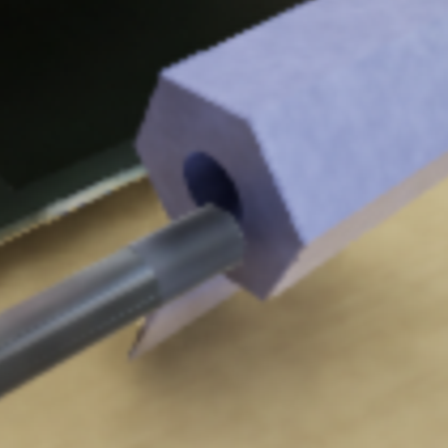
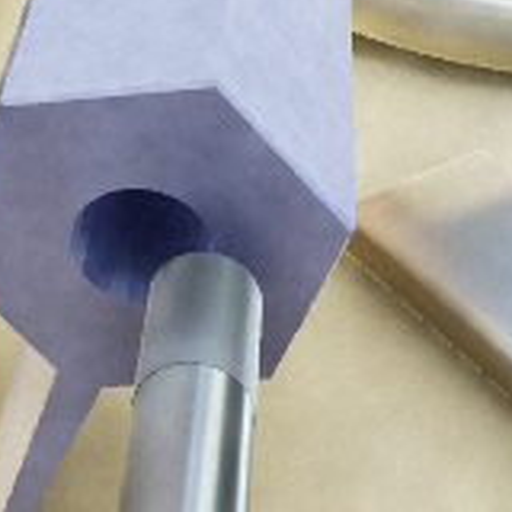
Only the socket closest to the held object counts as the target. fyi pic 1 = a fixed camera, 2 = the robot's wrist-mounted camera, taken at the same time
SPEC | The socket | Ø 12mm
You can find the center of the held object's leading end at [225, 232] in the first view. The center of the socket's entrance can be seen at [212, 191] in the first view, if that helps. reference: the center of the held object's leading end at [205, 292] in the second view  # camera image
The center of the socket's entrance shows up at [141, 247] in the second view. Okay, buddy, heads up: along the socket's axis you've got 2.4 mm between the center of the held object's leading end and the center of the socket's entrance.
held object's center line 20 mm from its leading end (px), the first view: [108, 296]
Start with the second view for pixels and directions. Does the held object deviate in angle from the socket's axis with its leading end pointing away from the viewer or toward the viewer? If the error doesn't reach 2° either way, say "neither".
away
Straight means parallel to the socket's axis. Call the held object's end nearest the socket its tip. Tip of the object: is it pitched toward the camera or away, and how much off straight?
Away, 5.5°
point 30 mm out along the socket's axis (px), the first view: [31, 298]
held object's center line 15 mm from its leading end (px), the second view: [193, 410]
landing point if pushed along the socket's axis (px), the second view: [207, 272]
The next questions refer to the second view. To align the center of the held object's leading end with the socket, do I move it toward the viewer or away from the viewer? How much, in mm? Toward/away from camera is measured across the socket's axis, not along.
1.6 mm toward
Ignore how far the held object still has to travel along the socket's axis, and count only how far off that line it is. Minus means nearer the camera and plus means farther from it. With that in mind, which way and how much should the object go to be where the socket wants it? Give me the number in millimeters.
-1.6 mm
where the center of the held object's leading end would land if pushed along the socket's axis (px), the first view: [239, 224]
